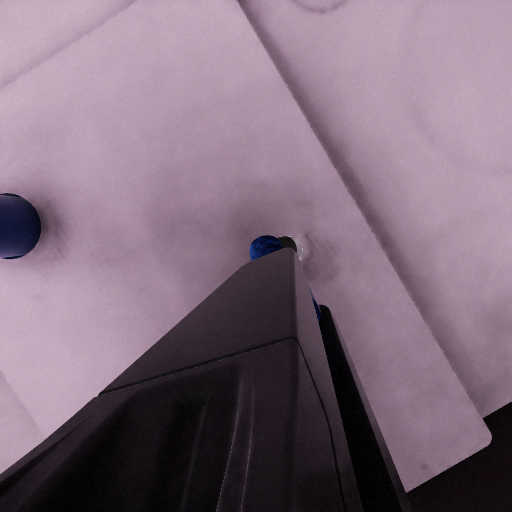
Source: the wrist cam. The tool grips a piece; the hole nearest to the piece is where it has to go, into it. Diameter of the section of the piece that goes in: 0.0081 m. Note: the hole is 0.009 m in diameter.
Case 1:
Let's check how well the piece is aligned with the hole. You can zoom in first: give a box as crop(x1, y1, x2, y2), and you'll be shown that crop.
crop(210, 190, 340, 320)
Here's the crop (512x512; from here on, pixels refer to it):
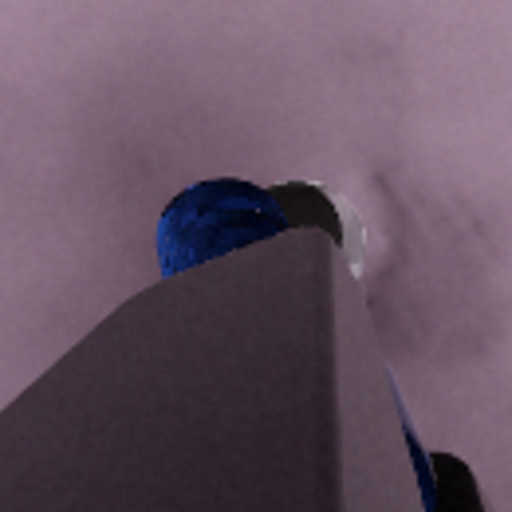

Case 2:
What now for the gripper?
Tilt the piece's tail end 6.4 degrees to the left and 24.6 degrees toward the top of the picture, pivoting on its leading end. Shift the piece 5.5 mm to the right and 1.6 mm toward the bottom of the picture. Then guide it straight in.
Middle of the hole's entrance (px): (297, 248)
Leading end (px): (220, 232)
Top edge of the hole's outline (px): (298, 181)
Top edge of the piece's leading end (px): (224, 171)
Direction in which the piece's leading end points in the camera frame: [-0.12, -0.48, 0.87]
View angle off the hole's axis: 6.0 degrees

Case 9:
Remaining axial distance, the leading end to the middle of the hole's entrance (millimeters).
Unclear from nearly end-on: about 1 to 13 mm. A side view would settle it.
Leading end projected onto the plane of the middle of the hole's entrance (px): (215, 224)
